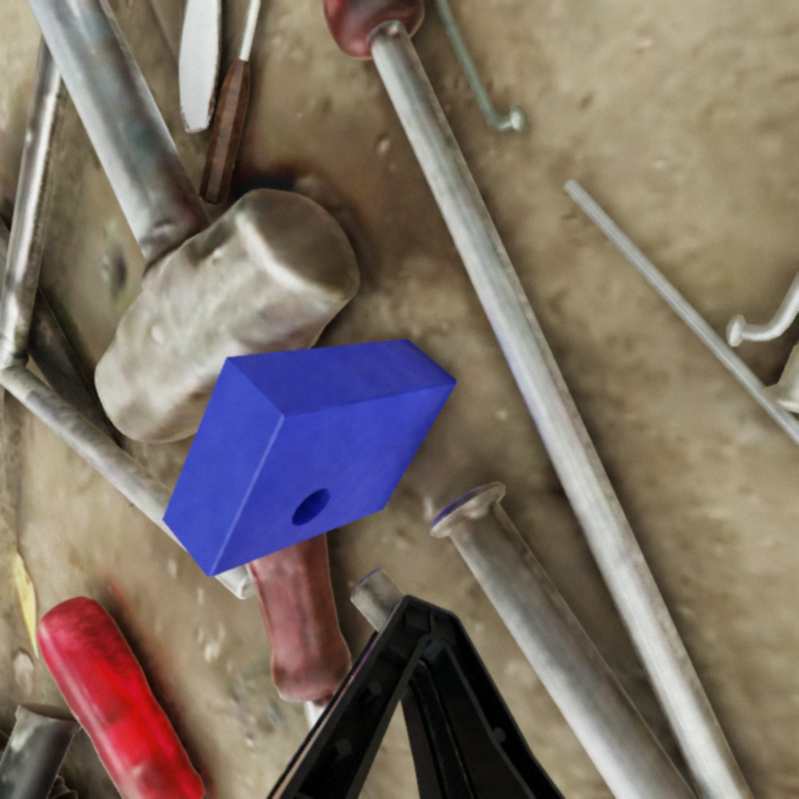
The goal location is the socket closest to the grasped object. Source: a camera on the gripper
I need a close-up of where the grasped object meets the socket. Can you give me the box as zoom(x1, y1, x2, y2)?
zoom(240, 440, 460, 660)
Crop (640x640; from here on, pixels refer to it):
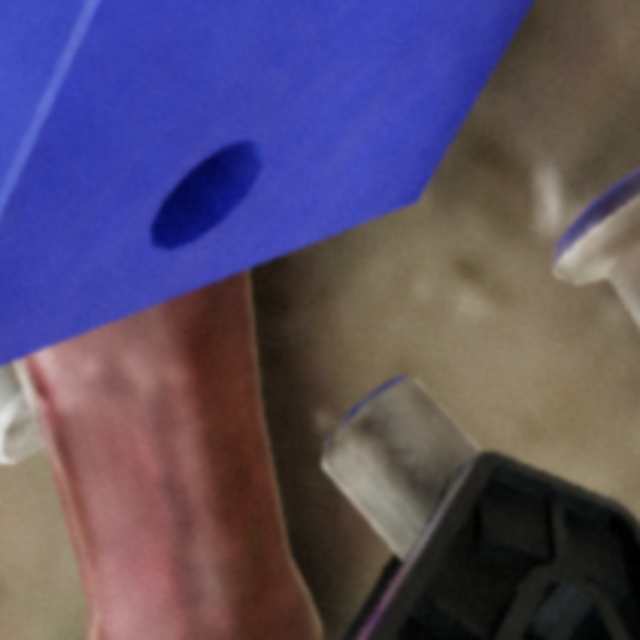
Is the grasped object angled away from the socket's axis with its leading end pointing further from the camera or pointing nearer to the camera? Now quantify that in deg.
2 degrees nearer
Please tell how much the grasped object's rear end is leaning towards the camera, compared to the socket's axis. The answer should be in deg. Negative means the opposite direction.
-2
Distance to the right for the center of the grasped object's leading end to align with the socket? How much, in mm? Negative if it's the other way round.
2.8
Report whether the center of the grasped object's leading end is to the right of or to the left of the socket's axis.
left
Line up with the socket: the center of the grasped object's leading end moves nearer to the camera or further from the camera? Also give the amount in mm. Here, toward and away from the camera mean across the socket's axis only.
2.5 mm nearer
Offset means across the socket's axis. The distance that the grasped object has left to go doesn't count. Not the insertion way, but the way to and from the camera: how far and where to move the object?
2.5 mm closer to the camera
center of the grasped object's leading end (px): [364, 416]
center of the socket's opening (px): [207, 195]
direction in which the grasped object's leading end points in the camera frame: [-0.66, -0.64, 0.39]
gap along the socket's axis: 21.9 mm
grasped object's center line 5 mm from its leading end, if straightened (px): [407, 462]
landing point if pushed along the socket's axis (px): [191, 227]
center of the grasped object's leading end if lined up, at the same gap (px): [384, 384]
